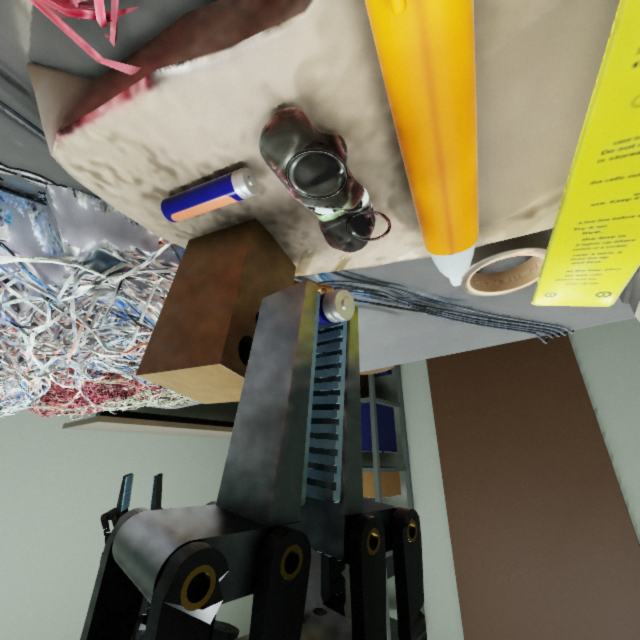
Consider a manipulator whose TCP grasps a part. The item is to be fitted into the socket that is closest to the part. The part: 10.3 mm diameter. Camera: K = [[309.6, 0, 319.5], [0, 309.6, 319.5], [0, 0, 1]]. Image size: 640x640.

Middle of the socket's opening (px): [248, 351]
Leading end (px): [265, 320]
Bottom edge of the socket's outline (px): [251, 366]
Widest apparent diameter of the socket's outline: 31 px
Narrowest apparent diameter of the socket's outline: 19 px
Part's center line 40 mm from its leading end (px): [337, 306]
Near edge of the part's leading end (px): [254, 321]
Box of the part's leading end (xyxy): [254, 308, 275, 332]
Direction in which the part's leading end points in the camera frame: [-0.70, 0.12, 0.71]
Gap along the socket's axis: 6.3 mm
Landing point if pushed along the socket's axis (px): [252, 322]

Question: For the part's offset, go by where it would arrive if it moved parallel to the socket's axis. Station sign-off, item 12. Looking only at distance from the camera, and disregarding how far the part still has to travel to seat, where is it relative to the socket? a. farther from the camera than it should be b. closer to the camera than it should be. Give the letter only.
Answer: a

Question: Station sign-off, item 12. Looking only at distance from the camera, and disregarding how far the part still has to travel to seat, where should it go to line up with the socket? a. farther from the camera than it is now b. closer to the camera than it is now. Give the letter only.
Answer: b

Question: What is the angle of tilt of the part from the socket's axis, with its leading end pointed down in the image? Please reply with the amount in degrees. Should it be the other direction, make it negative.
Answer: -1

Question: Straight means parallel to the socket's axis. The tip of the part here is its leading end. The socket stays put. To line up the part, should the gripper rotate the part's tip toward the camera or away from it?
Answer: Rotate the tip 22° toward the camera.

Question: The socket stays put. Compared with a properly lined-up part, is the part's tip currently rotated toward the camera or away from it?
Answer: The tip is rotated 22° away from the camera.
